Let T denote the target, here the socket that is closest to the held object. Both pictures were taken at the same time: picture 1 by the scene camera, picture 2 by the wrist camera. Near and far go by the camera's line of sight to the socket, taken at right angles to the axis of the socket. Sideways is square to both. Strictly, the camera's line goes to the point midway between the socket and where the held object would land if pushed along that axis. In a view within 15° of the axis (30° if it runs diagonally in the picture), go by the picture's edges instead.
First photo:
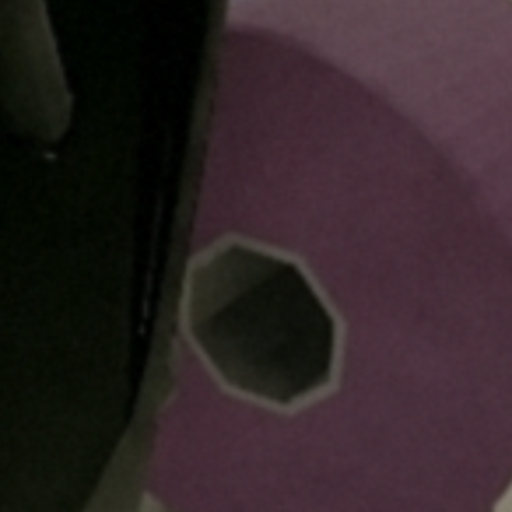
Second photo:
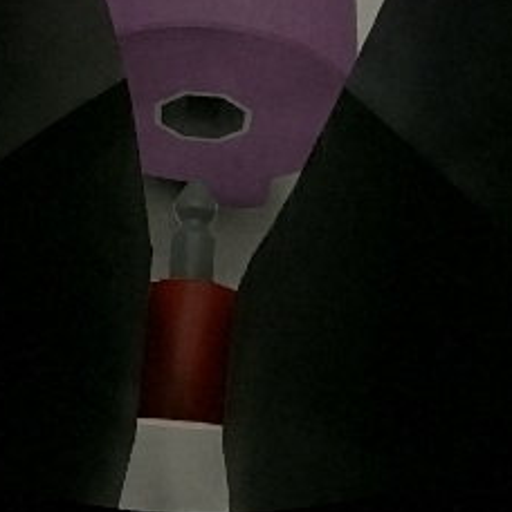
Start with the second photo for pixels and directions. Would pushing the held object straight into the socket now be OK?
No. Tilt the held object's tail end 5° toward the viewer, pivoting on its leading end. Move the held object 4.3 mm away from the viewer. Then guide it straight in.
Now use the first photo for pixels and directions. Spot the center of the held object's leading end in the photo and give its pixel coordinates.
(169, 343)
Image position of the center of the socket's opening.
(260, 326)
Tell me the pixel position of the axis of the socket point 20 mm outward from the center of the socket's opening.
(103, 442)
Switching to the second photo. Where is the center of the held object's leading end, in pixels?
(197, 180)
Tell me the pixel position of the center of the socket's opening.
(202, 117)
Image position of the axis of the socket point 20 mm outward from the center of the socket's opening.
(192, 242)
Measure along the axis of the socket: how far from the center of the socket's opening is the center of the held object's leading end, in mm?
12.5 mm
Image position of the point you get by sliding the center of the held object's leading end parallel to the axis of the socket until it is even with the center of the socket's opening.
(203, 103)
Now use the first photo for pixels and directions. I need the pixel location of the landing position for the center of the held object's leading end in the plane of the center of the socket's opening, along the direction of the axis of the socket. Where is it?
(263, 278)
